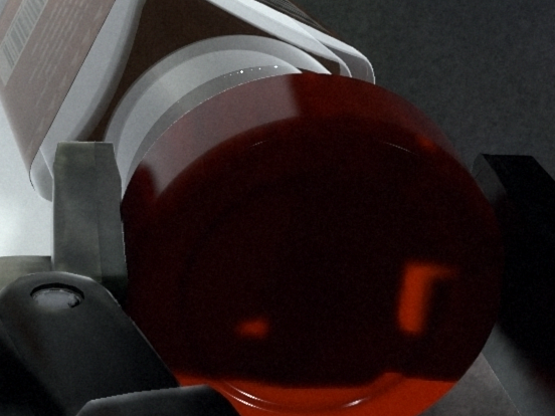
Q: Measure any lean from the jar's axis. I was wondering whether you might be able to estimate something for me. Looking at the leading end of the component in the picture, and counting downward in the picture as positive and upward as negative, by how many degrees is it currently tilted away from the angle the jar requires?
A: -4°
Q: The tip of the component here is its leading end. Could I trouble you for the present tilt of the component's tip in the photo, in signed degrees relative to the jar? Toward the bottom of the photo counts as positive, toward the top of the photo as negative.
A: -4°
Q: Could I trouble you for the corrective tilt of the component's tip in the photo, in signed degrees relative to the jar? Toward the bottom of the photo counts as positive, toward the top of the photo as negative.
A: +4°
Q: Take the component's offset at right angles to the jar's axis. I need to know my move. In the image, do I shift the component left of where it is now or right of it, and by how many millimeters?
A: Right of it, 1 mm
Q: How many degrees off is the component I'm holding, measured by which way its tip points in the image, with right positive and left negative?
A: 8°
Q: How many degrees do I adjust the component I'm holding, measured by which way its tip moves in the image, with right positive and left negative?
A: -8°
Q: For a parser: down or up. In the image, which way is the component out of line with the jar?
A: up
